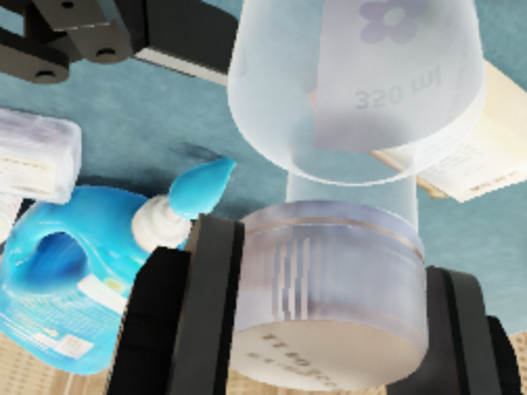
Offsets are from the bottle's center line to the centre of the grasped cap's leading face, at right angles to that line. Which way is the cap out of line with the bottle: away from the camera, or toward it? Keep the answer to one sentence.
It is out of line toward the camera.

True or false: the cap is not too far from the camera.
True

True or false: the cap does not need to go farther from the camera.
False

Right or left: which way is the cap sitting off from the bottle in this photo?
left

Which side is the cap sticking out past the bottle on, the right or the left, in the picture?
left

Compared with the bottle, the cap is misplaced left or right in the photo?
Left

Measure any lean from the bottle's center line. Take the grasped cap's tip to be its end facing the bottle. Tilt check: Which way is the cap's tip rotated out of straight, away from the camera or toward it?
The tip is rotated 3° away from the camera.
